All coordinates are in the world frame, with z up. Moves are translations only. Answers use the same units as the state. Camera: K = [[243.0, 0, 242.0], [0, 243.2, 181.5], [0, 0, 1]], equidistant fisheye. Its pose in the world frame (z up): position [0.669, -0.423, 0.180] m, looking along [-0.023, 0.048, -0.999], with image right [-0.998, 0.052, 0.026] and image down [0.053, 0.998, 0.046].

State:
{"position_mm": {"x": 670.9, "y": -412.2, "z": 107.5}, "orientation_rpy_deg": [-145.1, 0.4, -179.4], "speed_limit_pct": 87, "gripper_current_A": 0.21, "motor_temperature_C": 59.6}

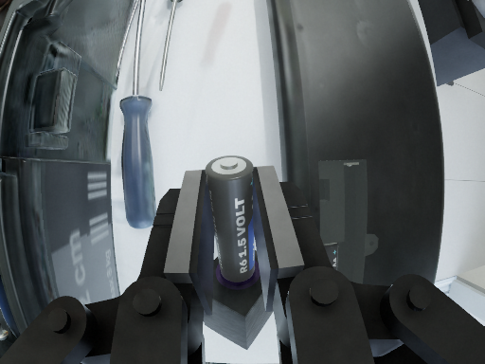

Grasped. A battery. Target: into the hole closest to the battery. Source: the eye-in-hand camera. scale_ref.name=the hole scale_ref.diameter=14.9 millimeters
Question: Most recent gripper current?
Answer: 0.21 A
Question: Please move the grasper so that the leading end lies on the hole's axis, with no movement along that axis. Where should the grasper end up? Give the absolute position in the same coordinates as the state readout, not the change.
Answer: {"x": 670.8, "y": -411.9, "z": 108.0}
